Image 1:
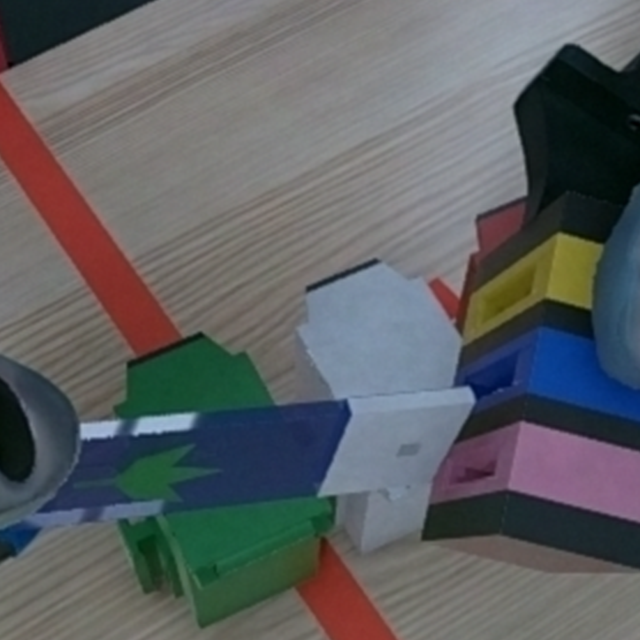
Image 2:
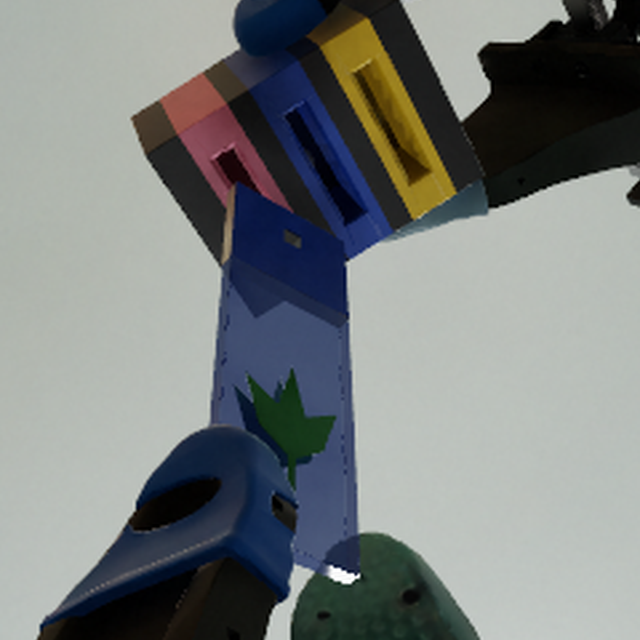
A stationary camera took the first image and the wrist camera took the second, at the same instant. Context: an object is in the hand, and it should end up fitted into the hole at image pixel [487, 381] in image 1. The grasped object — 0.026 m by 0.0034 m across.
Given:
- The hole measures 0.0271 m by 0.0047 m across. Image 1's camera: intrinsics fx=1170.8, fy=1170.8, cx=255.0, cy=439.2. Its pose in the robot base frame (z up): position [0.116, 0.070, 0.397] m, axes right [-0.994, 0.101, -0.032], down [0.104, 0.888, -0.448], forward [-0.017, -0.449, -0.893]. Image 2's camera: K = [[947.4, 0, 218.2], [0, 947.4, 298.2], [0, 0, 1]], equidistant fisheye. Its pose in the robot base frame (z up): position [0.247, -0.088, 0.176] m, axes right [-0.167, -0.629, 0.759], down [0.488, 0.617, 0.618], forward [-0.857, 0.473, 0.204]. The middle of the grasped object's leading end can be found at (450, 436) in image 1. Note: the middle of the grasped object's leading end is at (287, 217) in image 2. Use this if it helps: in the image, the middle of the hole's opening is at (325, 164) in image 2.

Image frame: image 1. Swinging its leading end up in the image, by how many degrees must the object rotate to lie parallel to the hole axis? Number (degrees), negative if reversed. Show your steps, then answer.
Leading end at (450, 436)
50 mm back along its center line: (170, 466)
If it were straight, that would be at (171, 366)
The difference has a component of 94.0 px down in the image
At about 6.0 px/mm, that's 94.0 / 6.0 = 15.7 mm
Its back end leans asin(15.7 / 50) = 18° that way, so its leading end points up in the image
So: -18
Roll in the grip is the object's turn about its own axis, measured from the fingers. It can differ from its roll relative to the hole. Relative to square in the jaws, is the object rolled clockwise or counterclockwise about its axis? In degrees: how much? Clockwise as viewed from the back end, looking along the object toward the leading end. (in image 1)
counterclockwise, 14°
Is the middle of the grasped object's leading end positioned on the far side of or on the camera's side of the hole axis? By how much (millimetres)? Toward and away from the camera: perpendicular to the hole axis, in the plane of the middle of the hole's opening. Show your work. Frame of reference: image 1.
Image 1: leading end at (450, 436), hole at (487, 381)
Image 2: leading end at (287, 217), hole at (325, 164)
Let g be the gap along the axis, d the offset away from image 1's camera, and s the offset downward in image 1
s ≈ 11.2 mm
In image 1 it looks 3.6 mm out along the axis: 0.96 g + 0.29 d - 0.01 s = 3.6
In image 2 it looks 2.8 mm out along the axis: 0.44 g - 0.83 d - 0.36 s = 2.8
Solving: g = 5.5 mm, d = -5.3 mm
So: camera's side, 5.3 mm
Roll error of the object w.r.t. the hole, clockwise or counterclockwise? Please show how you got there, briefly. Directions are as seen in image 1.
Across its leading end, its midline runs from (446, 428) to (453, 445)
Matched to the hole, that would run from (448, 427) to (451, 446)
So it's rolled about 28° counterclockwise
So: counterclockwise
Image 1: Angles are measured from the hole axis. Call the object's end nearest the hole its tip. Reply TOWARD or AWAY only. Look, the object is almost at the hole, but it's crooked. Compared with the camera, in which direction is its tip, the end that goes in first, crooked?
AWAY
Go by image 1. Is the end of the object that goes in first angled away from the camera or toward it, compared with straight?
away
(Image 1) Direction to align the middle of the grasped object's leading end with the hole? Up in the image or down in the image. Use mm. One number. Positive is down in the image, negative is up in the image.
-11.2
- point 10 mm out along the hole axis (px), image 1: (434, 367)
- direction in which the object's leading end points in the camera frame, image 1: [0.96, -0.10, 0.27]
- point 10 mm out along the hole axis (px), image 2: (340, 181)
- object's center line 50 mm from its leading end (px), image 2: (285, 413)
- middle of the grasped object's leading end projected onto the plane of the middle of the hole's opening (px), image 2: (280, 206)
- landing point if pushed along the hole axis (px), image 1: (479, 444)
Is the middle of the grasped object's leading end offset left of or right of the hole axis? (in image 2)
left
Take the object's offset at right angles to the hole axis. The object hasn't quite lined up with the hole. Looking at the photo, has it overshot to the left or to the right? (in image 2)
It has overshot to the left.
